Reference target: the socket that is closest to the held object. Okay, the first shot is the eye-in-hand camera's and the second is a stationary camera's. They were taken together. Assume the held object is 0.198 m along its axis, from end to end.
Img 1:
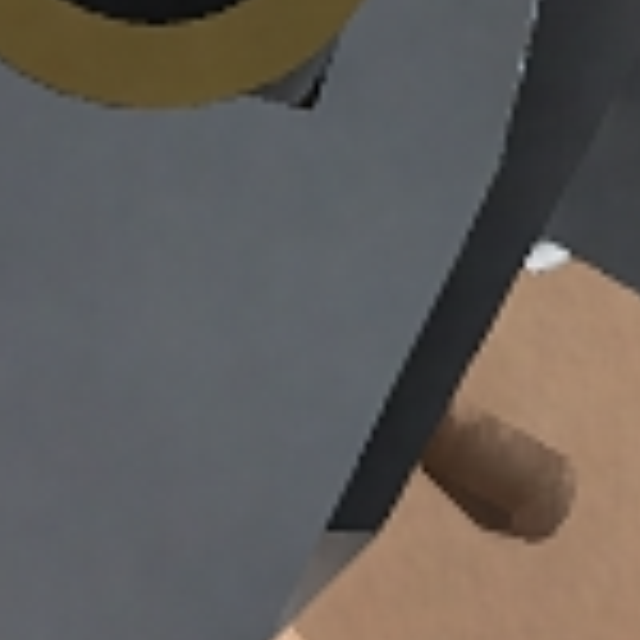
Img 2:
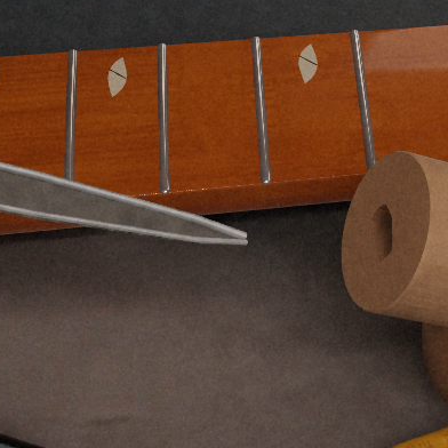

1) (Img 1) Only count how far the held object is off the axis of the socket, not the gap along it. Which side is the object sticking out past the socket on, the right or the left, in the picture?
left

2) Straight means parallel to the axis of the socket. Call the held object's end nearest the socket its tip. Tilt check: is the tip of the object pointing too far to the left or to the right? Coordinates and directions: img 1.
right

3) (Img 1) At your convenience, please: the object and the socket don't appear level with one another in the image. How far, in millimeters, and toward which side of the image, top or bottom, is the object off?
Toward the top, 5.3 mm

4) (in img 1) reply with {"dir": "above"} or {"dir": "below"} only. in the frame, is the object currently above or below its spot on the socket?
{"dir": "above"}
